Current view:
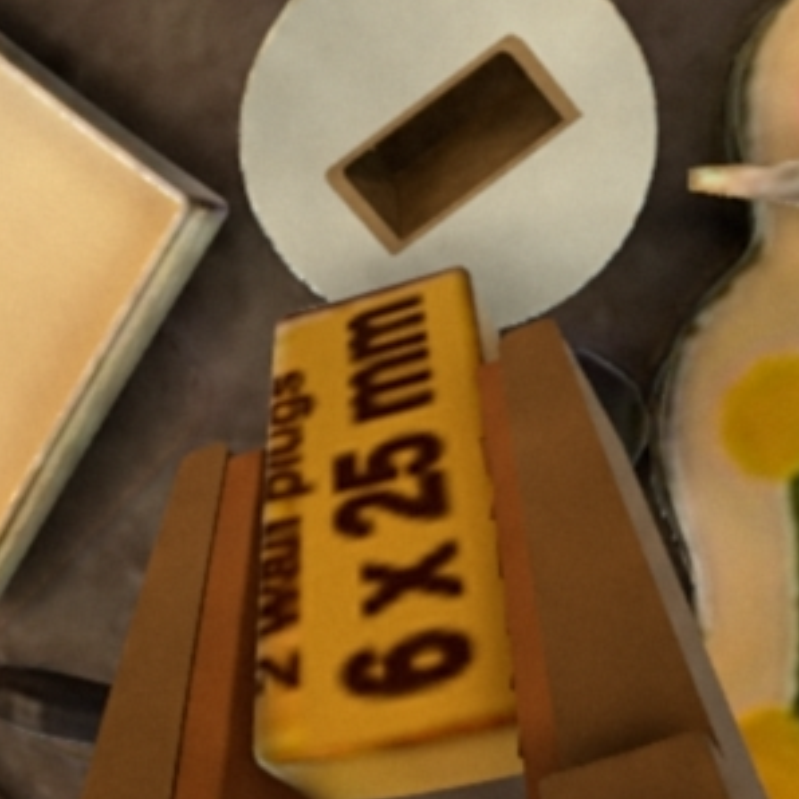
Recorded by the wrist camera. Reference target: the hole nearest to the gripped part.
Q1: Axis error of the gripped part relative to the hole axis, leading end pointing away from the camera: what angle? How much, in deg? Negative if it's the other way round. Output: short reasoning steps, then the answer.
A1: Leading end at (385, 316)
30 mm back along its center line: (398, 612)
If it were straight, that would be at (397, 525)
The difference has a component of 96.6 px away from the camera
At about 12.32 px/mm, that's 96.6 / 12.32 = 7.8 mm
Its rear end leans asin(7.8 / 30) = 15° that way, so its leading end points toward the camera
So: -15
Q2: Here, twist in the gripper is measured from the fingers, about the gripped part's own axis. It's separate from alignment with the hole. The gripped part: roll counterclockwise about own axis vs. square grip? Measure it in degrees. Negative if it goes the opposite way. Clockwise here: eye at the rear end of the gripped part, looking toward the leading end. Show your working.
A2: Across its leading end, its midline runs from (291, 343) to (482, 287)
Square in the fingers, that would run from (296, 351) to (478, 278)
So it's rolled about 7° clockwise
So: -7
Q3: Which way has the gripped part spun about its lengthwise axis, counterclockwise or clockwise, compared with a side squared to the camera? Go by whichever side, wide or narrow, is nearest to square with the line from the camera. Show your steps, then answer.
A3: Across its leading end, its midline runs from (291, 343) to (482, 287)
Square to the camera, that would run from (283, 318) to (487, 313)
So it's rolled about 19° counterclockwise
So: Counterclockwise
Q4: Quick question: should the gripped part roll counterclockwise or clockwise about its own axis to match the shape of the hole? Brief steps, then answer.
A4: Across its leading end, its midline runs from (291, 343) to (482, 287)
Matched to the hole, that would run from (307, 362) to (468, 265)
So it's rolled about 18° clockwise
So: Counterclockwise
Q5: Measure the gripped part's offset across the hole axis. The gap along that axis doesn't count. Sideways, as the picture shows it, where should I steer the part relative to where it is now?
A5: Further right
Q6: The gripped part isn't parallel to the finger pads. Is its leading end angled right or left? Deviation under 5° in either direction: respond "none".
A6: none
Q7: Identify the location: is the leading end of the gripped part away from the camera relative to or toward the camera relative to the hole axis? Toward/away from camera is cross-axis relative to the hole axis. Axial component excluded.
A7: Away
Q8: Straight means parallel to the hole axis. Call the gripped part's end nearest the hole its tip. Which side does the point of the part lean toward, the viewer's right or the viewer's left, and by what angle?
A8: The viewer's right, 2°
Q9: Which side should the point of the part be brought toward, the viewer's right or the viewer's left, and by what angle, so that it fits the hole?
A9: The viewer's left, 2°
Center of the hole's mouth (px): (452, 145)
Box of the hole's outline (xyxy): [338, 42, 565, 243]
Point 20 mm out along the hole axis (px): (475, 217)
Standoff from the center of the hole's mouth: 9.4 mm
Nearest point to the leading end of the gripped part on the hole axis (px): (461, 174)
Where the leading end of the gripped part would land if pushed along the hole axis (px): (383, 275)
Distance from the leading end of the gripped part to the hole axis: 14.2 mm
